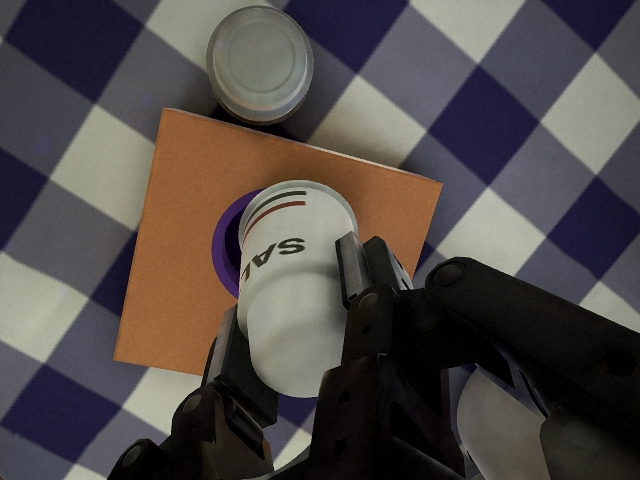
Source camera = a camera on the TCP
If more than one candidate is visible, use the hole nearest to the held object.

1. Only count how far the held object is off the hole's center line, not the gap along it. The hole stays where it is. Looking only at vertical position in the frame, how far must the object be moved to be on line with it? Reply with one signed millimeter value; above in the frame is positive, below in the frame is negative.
-12 mm
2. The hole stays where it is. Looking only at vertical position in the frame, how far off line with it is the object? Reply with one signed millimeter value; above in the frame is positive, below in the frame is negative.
+12 mm
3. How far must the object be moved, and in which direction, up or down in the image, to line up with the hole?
12 mm down
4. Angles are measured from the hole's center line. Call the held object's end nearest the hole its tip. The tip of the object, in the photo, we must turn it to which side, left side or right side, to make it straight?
left
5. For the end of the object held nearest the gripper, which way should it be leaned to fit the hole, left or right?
right
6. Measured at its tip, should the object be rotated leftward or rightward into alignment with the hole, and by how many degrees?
Leftward, 3°
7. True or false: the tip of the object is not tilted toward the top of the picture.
False
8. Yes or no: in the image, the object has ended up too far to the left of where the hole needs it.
No
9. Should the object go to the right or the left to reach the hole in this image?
The left
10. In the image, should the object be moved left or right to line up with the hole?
Left
